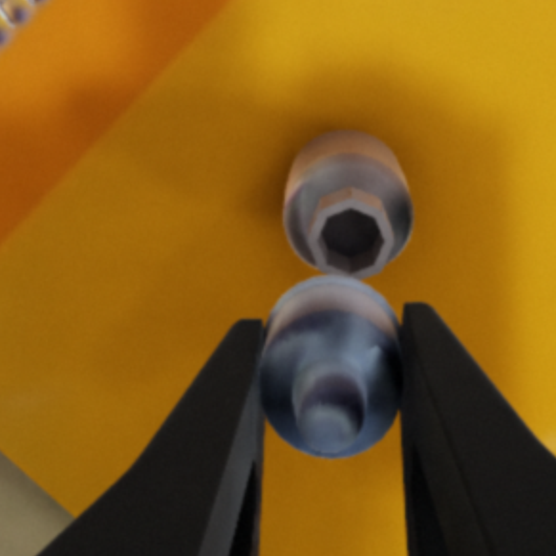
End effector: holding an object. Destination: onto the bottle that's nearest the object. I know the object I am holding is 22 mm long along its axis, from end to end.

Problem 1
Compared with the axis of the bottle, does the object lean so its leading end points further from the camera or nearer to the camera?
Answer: further
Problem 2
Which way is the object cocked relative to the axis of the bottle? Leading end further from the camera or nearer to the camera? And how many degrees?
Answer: further, 3 degrees
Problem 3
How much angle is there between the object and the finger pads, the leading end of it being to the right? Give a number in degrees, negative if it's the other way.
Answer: 1
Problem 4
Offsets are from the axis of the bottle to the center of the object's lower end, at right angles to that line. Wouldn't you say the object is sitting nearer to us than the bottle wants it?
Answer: No
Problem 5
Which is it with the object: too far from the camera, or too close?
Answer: Too far from the camera, 4.3 mm.
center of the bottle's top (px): (350, 240)
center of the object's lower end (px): (333, 345)
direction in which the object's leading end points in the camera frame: [0.02, -0.01, 1.00]
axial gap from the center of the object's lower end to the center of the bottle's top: 28.9 mm
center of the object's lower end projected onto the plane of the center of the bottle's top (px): (334, 269)
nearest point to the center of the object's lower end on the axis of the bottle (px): (354, 309)
